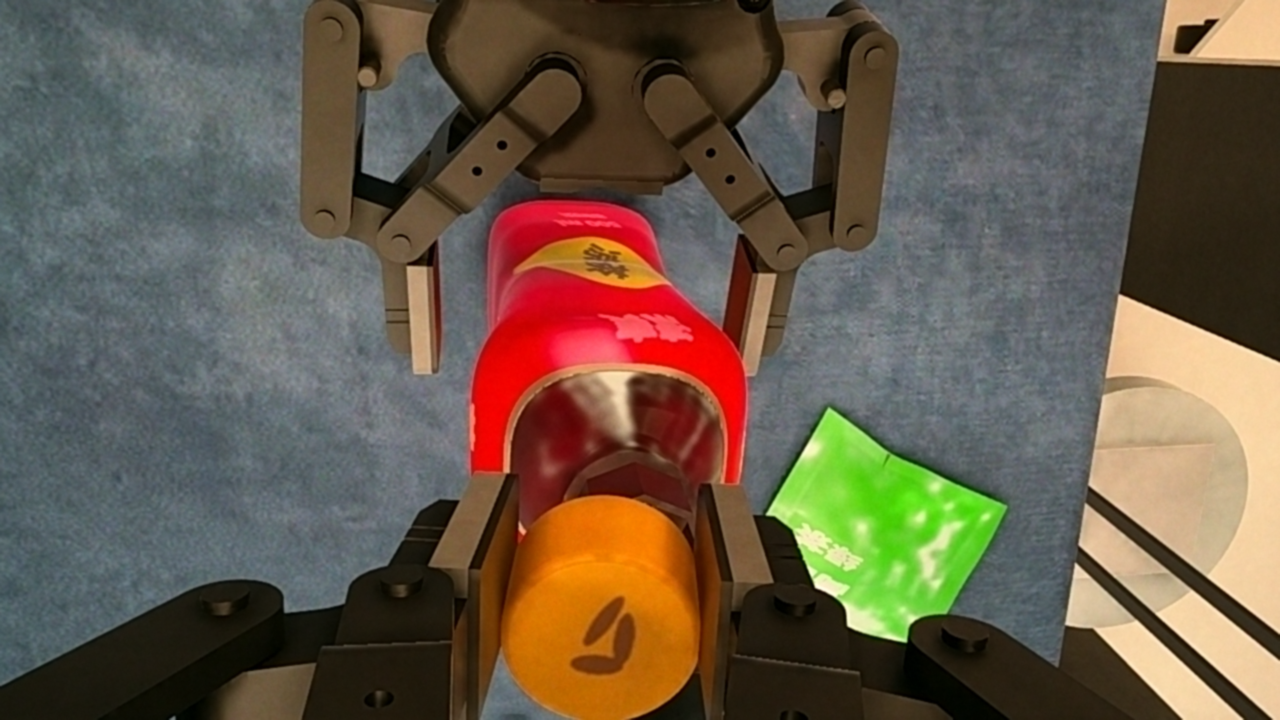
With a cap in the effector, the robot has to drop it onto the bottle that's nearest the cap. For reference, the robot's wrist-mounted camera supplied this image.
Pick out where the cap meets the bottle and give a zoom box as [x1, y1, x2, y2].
[400, 350, 770, 720]
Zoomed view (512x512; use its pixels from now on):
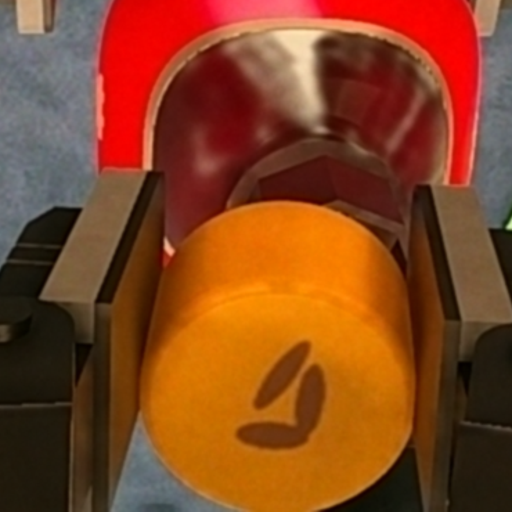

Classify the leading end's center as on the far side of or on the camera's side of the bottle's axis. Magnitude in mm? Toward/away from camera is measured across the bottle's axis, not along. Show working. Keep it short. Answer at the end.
Leading end at [282, 314], bottle at [332, 288]
Gap along the axis ≈ 12.9 mm
Pushed straight on, it lands at [273, 261]
Its miss has a component of 39.1 px towards the camera
Scale that way ≈ 6.88 px/mm
Offset = 39.1 / 6.88 = 5.7 mm
Answer: 5.7 mm to the camera's side

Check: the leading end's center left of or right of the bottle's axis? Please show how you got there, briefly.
Leading end at [282, 314], bottle at [332, 288]
Gap along the axis ≈ 12.9 mm
Pushed straight on, it lands at [273, 261]
Its miss has a component of 52.0 px left
Scale that way ≈ 7.81 px/mm
Offset = 52.0 / 7.81 = 6.7 mm
Answer: Left

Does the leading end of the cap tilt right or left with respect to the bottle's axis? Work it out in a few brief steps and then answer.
Leading end at [282, 314]
10 mm back along its center line: [280, 363]
If it were straight, that would be at [290, 361]
The difference has a component of 10.8 px left
At about 9.0 px/mm, that's 10.8 / 9.0 = 1.2 mm
Its tail end leans asin(1.2 / 10) = 7° that way, so its leading end points right
Answer: Right

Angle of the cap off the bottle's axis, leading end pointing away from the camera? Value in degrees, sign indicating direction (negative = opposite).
0
